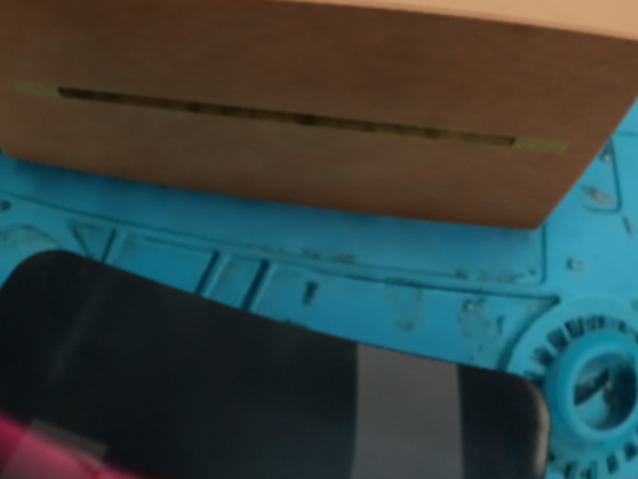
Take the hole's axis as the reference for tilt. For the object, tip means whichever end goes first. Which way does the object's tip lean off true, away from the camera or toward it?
Away
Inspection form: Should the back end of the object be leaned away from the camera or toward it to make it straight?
The back end should be leaned 11.9° away from the camera.
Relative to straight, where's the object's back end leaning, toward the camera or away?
It's leaning toward the camera.
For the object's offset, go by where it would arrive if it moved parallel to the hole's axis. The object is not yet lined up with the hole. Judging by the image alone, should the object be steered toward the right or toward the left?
Toward the left
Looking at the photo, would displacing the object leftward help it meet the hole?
Yes
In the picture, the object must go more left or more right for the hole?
More left
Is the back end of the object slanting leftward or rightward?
It slants leftward.
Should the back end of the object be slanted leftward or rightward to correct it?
It should be slanted rightward.
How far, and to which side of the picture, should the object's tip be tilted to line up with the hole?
7.3° to the left
